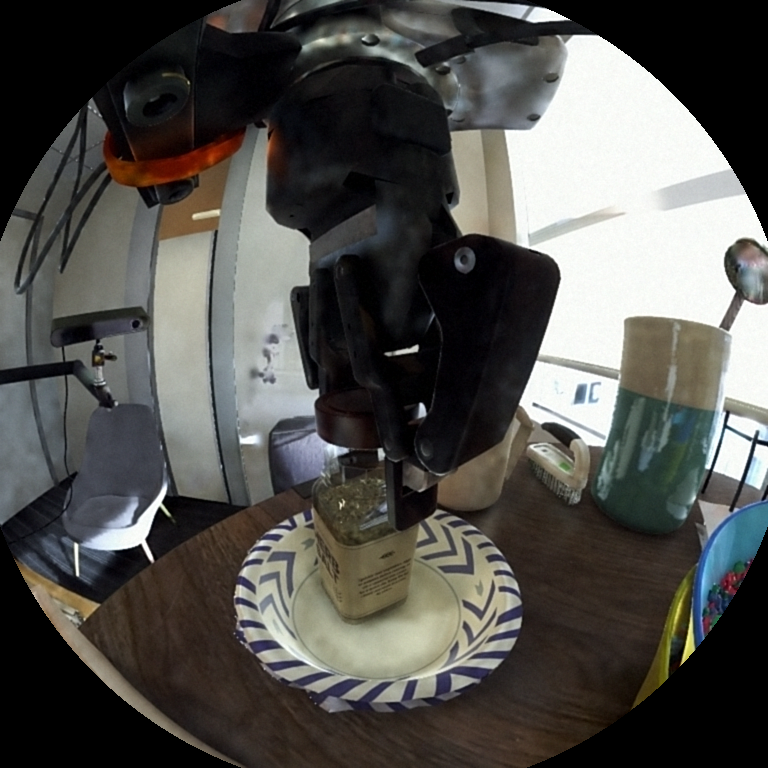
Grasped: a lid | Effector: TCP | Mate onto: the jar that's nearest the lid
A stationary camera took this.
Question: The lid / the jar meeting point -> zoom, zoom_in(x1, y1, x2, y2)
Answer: zoom_in(260, 360, 430, 530)
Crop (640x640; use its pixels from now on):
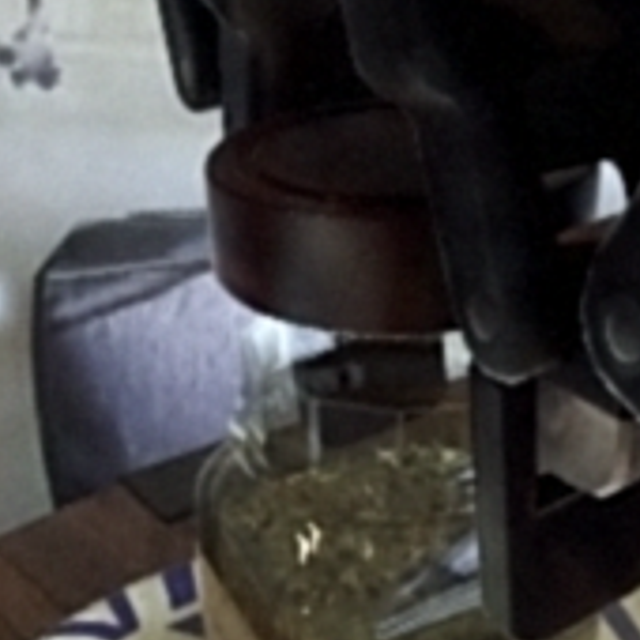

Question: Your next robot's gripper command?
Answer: Swing the lid's top 3° right and 3° away from the camera, pivoting on its lower end. Move the lid 1.8 mm away from the camera. Then slide it straight on.

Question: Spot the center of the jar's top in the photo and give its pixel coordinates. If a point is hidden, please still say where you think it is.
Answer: (398, 339)

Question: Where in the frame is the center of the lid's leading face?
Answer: (404, 251)

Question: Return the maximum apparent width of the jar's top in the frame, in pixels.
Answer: 316 px

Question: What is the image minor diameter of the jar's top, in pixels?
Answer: 131 px

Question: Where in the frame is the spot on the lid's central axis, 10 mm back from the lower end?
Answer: (401, 166)

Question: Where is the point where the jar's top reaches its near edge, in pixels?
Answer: (397, 415)

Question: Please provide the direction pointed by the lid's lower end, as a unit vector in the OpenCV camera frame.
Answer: [0.01, 0.97, 0.25]

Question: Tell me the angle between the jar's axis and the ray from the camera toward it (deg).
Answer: 65°

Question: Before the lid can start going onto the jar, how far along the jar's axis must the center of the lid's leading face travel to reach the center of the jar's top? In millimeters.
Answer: 11.8 mm

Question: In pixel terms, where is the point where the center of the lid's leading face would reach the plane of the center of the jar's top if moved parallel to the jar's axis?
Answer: (403, 346)

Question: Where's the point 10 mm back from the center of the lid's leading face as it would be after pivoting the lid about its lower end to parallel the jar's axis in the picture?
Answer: (406, 165)
